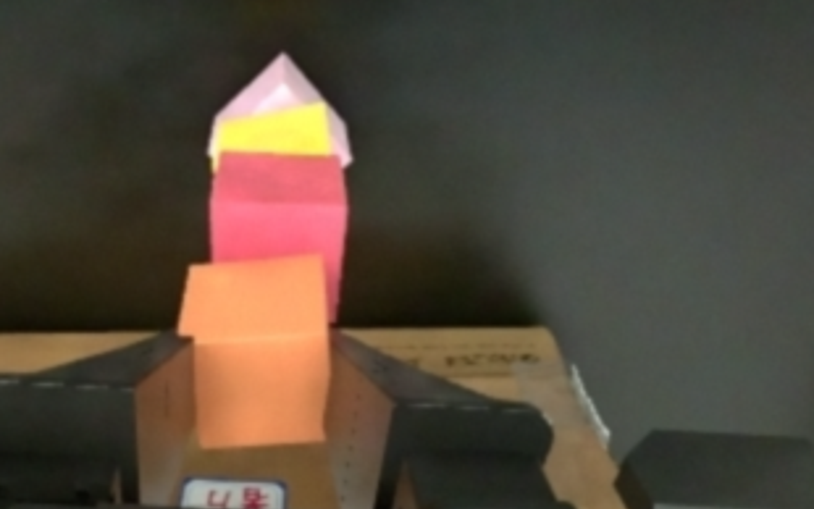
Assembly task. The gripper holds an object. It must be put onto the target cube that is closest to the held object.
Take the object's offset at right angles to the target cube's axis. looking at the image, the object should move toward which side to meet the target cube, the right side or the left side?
the right side
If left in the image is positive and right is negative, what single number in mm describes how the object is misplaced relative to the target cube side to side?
+3.2 mm
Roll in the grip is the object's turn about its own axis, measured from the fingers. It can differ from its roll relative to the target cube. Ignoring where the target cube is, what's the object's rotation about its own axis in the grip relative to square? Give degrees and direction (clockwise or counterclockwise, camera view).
10° counterclockwise
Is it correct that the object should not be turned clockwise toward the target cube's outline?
No
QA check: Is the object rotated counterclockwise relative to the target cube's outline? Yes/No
Yes
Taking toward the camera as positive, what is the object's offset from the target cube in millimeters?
-13.3 mm
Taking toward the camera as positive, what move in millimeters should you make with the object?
13.3 mm
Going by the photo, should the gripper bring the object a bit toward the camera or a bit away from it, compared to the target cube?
A bit toward the camera, 13.3 mm.
